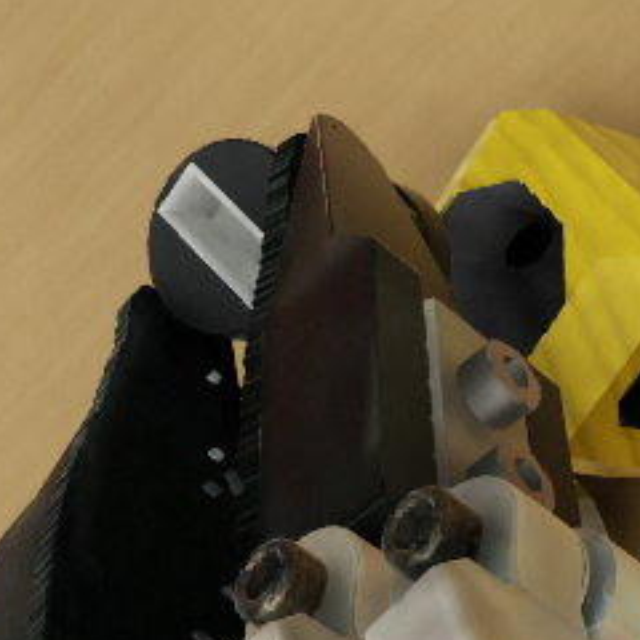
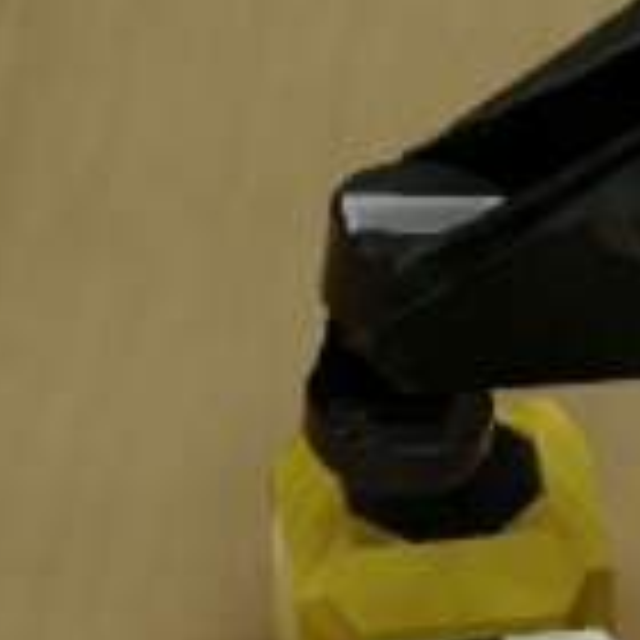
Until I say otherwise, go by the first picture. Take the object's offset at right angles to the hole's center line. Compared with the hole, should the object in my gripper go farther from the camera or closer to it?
It should go closer to the camera.
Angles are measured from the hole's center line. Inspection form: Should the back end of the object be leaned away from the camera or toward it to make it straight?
The back end should be leaned 10° away from the camera.
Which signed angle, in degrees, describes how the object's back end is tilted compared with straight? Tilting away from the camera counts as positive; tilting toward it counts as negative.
-10°
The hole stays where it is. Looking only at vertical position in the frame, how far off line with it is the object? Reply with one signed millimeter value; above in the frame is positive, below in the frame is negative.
-1.6 mm
